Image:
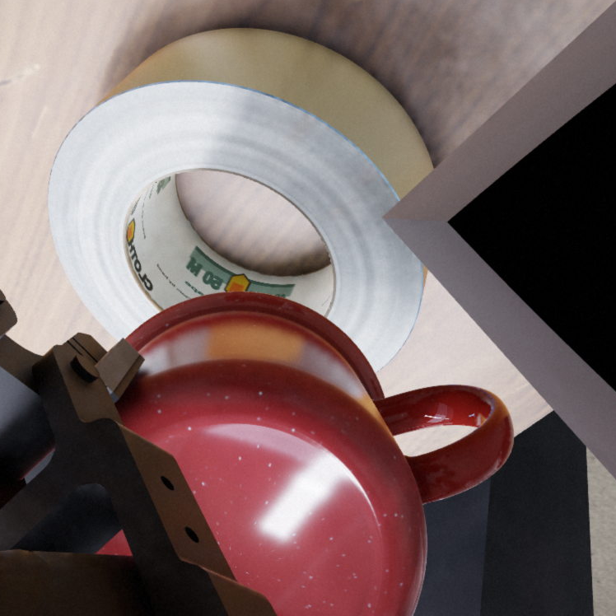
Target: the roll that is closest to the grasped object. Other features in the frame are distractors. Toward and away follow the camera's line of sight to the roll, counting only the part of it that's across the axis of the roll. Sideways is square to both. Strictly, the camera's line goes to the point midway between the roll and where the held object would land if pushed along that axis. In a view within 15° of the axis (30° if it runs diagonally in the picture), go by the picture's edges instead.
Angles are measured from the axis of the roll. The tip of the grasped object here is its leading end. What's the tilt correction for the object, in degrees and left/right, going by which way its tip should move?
3° right
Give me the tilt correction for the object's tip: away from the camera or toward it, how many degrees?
Toward the camera, 37°
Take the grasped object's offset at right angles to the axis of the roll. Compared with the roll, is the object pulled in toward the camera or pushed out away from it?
Pushed out
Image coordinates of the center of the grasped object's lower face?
[239, 442]
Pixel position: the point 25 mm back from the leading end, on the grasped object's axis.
[237, 471]
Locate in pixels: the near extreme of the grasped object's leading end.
[301, 303]
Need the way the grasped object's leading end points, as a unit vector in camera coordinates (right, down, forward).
[-0.07, -0.12, 0.99]
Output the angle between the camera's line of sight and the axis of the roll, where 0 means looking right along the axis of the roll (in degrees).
42°
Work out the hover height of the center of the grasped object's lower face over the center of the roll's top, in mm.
66 mm
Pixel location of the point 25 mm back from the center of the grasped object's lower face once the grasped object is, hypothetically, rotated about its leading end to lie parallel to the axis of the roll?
[210, 510]
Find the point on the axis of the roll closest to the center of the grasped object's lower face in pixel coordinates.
[151, 396]
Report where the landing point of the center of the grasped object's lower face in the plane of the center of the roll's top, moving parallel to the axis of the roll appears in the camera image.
[295, 306]
